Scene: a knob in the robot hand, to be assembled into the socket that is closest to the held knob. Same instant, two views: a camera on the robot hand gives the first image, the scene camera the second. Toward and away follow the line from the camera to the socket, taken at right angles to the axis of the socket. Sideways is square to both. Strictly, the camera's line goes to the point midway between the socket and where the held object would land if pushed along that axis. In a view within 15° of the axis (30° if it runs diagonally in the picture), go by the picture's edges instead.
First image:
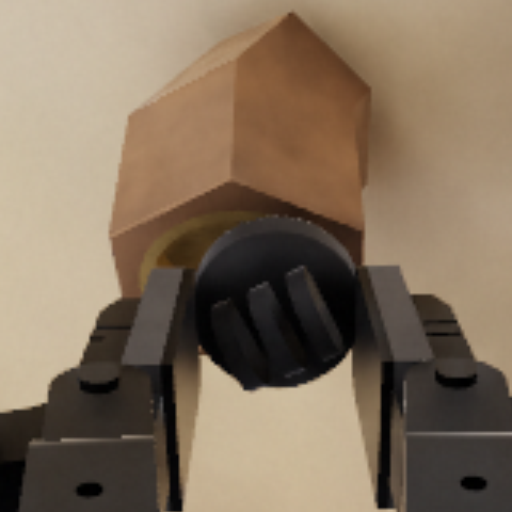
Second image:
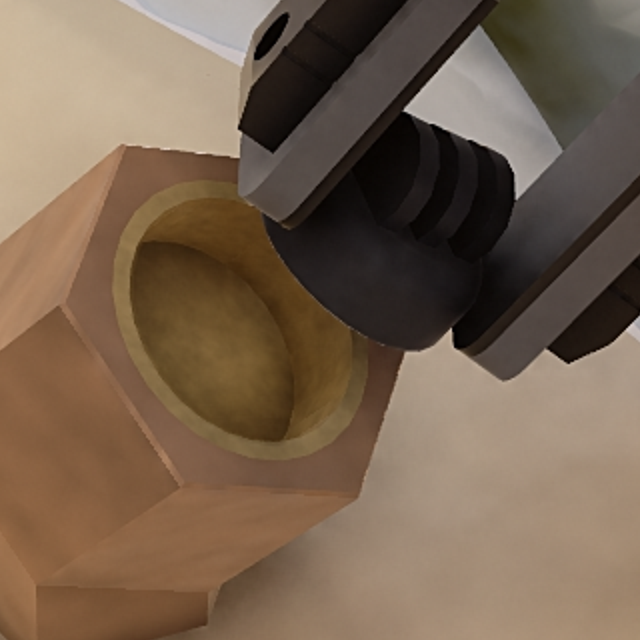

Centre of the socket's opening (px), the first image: (240, 284)
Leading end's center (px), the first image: (276, 292)
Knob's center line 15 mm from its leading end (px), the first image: (277, 333)
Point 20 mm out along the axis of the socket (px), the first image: (238, 375)
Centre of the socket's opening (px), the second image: (242, 318)
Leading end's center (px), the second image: (348, 267)
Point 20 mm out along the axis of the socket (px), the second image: (339, 248)
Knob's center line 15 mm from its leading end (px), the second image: (430, 179)
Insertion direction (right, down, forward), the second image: [-0.51, 0.37, 0.78]
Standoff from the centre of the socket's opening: 9 mm
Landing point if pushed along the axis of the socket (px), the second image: (304, 298)
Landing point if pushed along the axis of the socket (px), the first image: (276, 252)
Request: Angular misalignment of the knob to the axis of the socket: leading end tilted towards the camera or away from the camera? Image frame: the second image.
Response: Towards
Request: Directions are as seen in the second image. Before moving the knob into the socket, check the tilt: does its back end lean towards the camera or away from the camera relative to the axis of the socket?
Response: Away
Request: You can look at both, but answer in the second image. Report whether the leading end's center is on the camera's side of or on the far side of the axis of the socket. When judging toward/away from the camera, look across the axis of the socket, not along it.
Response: Far side
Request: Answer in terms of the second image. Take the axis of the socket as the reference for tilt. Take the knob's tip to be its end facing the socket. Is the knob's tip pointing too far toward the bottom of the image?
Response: Yes
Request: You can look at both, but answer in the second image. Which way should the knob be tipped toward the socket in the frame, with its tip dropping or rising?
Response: rising
